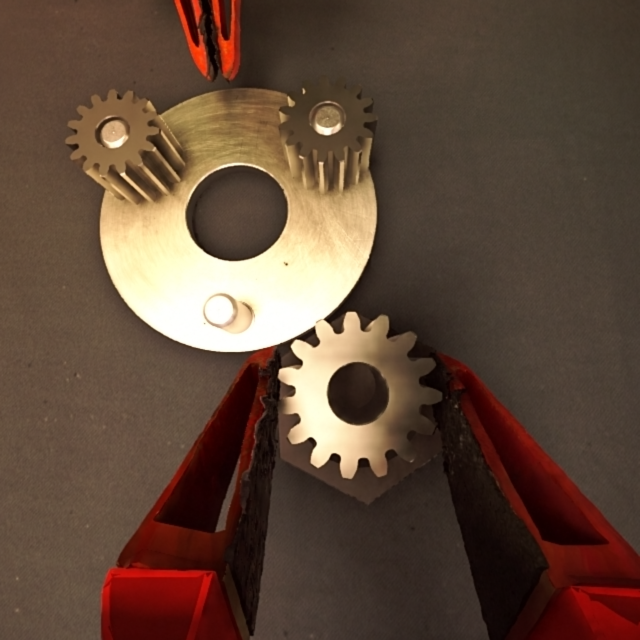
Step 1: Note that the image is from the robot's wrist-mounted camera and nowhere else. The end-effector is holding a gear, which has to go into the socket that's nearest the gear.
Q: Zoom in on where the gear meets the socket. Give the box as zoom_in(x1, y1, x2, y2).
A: zoom_in(210, 210, 500, 500)
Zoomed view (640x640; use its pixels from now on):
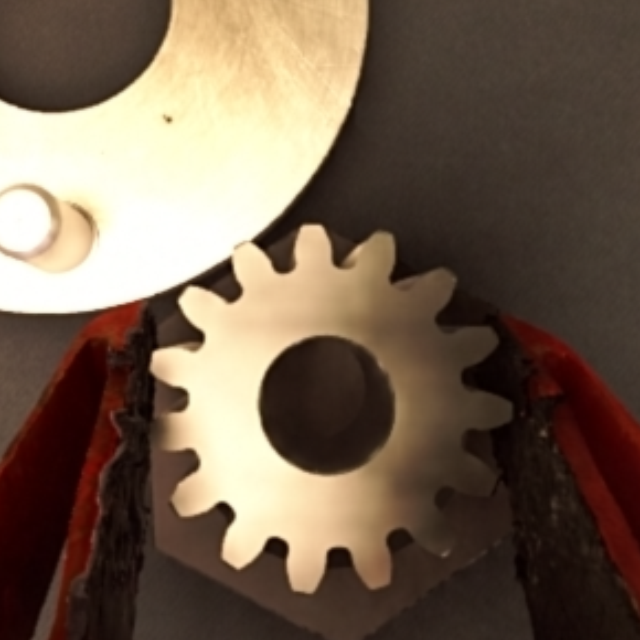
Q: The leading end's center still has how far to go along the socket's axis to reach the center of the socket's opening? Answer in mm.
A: Hard to tell when looking along the axis: about 9 to 23 mm. A side view would settle it.
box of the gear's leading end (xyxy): [171, 243, 456, 532]
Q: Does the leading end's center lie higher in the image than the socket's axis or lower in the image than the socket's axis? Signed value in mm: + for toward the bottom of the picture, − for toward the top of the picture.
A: -7
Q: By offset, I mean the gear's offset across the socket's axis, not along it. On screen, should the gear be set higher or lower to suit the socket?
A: lower
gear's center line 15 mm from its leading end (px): (320, 396)
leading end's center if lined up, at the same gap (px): (335, 434)
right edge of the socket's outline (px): (466, 426)
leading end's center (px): (313, 386)
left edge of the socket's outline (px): (192, 425)
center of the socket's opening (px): (328, 426)
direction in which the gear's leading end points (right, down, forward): [0.04, 0.10, 0.99]
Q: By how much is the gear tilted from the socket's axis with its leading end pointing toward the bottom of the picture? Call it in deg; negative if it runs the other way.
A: -3
